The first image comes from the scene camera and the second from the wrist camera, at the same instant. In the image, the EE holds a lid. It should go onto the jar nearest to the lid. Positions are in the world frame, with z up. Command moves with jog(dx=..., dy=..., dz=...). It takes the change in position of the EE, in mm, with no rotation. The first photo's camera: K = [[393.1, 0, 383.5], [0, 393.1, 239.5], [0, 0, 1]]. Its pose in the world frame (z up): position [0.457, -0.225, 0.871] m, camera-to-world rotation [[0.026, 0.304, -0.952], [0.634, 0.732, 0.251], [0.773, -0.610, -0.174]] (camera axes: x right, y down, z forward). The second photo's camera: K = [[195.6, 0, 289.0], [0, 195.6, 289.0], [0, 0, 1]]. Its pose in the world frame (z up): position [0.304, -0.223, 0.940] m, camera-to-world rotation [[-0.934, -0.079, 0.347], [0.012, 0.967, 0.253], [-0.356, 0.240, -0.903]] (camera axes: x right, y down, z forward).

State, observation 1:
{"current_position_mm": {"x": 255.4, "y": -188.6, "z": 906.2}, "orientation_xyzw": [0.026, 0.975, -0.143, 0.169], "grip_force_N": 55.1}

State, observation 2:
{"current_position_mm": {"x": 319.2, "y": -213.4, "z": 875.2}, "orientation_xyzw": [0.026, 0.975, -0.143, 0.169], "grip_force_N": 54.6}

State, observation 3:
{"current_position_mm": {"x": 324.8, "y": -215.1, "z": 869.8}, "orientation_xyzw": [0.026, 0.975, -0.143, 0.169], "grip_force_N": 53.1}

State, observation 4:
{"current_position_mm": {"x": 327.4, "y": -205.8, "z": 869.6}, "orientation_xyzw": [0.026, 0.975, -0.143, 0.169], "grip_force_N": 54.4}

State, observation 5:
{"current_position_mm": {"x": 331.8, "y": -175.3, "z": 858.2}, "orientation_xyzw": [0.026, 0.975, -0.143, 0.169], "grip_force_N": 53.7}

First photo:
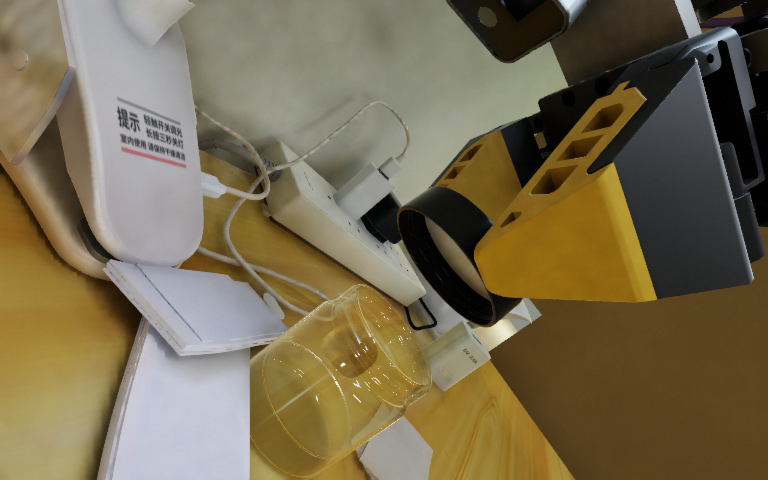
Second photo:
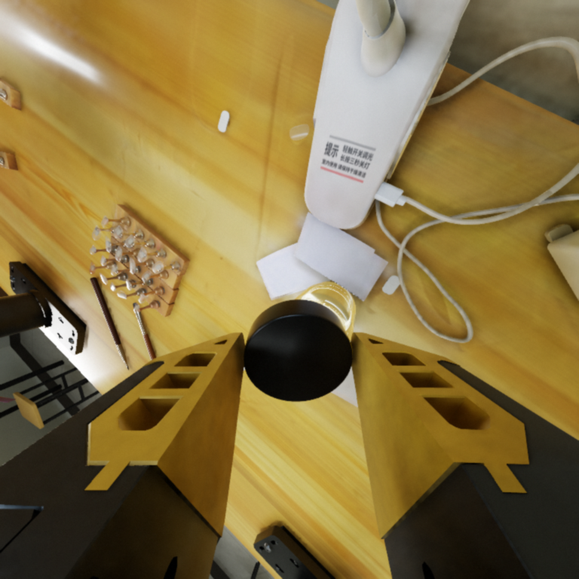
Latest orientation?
[0.026, 0.975, -0.143, 0.169]
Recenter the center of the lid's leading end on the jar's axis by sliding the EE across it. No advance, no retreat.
jog(dx=-0.5, dy=9.5, dz=0.0)
